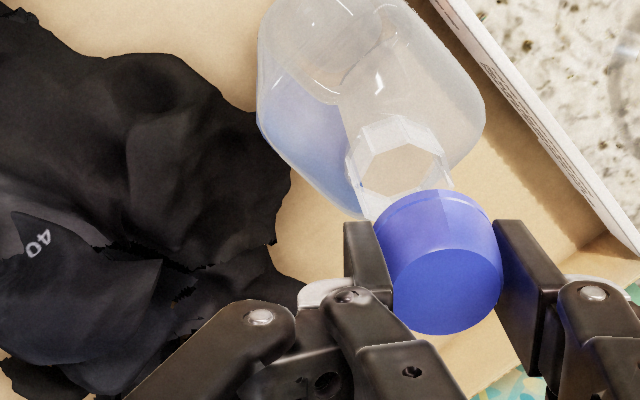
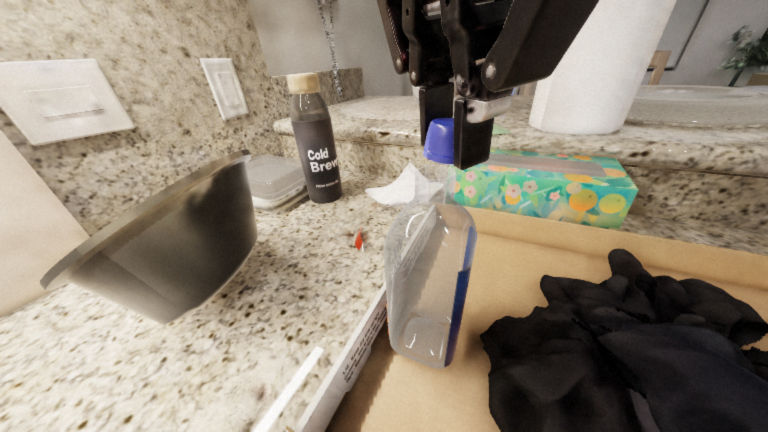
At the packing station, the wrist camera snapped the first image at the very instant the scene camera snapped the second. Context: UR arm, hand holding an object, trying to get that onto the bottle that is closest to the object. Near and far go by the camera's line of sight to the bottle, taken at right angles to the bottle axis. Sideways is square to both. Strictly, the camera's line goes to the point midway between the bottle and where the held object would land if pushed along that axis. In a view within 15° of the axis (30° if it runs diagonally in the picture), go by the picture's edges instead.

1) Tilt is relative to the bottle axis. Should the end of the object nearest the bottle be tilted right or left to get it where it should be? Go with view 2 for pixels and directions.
right

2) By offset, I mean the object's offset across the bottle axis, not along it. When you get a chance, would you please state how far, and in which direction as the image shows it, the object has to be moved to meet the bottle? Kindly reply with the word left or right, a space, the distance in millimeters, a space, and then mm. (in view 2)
left 7.2 mm

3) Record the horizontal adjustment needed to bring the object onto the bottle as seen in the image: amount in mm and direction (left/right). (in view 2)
7.2 mm left

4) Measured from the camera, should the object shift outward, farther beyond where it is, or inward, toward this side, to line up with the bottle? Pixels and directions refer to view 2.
Inward

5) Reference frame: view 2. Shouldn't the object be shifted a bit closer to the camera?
Yes

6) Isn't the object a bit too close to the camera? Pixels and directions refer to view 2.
No
